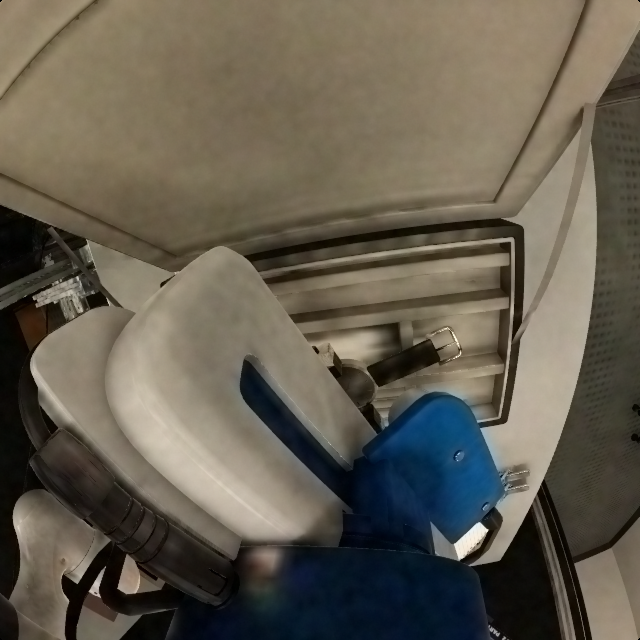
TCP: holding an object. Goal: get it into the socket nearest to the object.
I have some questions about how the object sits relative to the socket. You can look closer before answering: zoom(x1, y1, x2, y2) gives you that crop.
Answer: zoom(270, 250, 460, 440)
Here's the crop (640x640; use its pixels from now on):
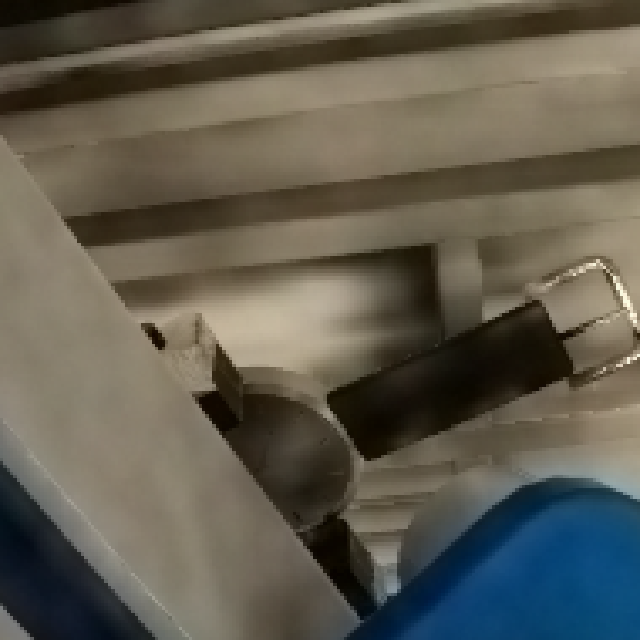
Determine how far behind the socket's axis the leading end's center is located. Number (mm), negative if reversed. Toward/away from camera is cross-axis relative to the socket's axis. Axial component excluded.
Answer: -2.2
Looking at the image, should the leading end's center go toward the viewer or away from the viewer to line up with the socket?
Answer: away
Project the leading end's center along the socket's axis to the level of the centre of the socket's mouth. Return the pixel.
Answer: [277, 351]
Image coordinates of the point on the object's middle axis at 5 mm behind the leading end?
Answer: [263, 458]
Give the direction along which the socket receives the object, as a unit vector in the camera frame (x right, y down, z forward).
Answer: [0.15, -0.42, 0.90]
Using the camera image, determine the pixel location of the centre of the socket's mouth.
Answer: [278, 360]
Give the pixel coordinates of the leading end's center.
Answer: [266, 441]
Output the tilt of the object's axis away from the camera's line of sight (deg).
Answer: 37
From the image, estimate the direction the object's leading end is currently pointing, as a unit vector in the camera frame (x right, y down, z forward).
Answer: [0.19, -0.43, 0.88]
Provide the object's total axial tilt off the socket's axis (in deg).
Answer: 3
